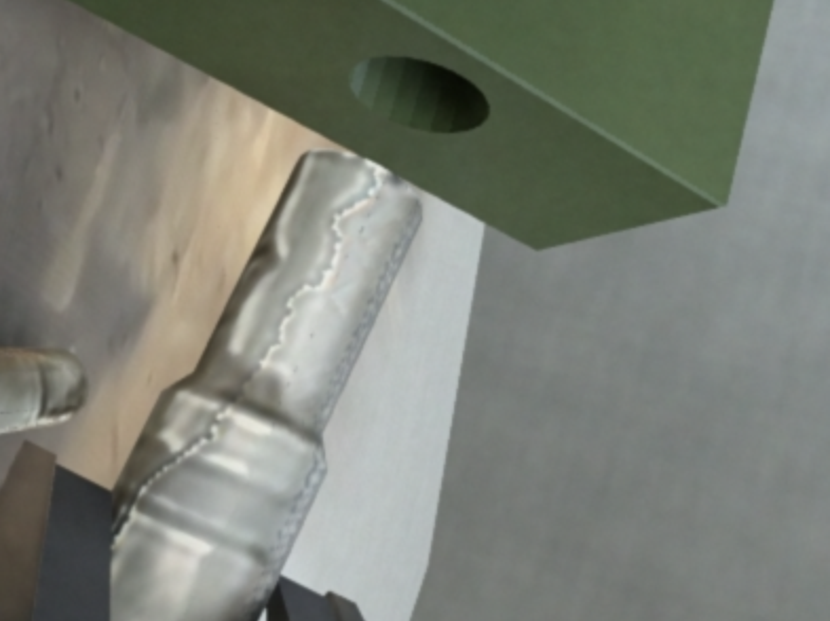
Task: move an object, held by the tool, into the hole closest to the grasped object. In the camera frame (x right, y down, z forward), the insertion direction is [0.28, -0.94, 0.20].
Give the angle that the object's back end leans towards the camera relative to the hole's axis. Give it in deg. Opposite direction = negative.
-1
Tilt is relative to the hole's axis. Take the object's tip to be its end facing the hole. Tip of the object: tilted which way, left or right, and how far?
8° to the right
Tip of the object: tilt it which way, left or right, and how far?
8° to the left
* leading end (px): [362, 185]
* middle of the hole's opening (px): [418, 96]
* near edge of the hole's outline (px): [429, 61]
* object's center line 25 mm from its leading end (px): [281, 354]
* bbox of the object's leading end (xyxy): [299, 145, 425, 221]
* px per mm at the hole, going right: 7.5
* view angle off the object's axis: 69°
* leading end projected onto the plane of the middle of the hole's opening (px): [391, 87]
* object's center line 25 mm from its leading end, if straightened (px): [308, 364]
